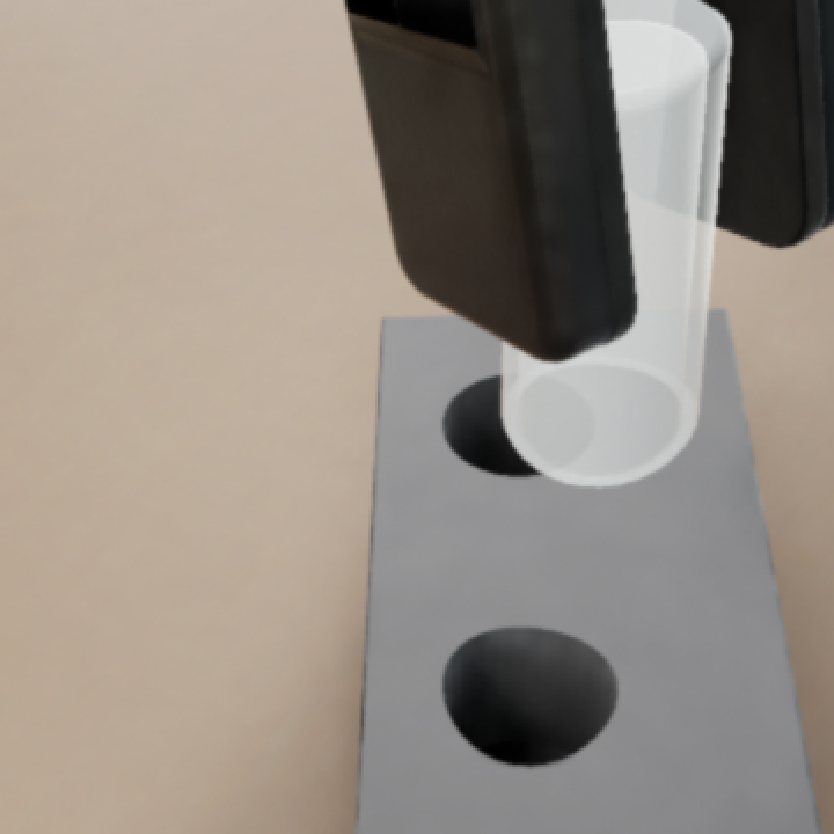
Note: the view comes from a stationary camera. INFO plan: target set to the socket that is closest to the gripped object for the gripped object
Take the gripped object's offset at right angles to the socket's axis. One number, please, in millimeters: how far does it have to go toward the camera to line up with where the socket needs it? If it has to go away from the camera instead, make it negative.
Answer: -1.3 mm

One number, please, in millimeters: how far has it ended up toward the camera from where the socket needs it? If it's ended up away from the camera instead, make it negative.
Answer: +1.3 mm

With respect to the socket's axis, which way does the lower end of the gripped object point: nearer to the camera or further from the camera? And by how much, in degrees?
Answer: further, 1 degree

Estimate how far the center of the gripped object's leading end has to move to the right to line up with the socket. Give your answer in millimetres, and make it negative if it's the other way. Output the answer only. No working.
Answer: -4.7

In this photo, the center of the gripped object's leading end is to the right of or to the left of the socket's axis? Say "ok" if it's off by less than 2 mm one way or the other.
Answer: right

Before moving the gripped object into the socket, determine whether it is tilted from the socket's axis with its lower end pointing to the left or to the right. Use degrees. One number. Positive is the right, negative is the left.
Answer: 1

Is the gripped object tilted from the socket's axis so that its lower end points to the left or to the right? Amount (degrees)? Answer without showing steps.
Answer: right, 1 degree

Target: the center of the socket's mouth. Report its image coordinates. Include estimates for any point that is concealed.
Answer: [528, 691]

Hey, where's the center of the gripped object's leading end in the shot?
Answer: [597, 417]

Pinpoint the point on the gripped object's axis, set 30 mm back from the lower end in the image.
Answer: [614, 94]

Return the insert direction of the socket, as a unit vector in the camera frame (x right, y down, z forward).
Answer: [0.10, 0.67, 0.74]

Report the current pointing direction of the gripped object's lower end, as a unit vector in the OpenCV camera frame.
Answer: [0.12, 0.66, 0.74]

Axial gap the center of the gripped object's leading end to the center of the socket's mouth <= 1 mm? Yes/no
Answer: no

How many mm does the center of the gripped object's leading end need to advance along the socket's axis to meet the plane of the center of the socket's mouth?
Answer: 39.4 mm

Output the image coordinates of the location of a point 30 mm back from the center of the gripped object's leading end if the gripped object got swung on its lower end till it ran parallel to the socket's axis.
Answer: [623, 91]

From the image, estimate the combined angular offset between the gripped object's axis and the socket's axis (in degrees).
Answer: 1 degree
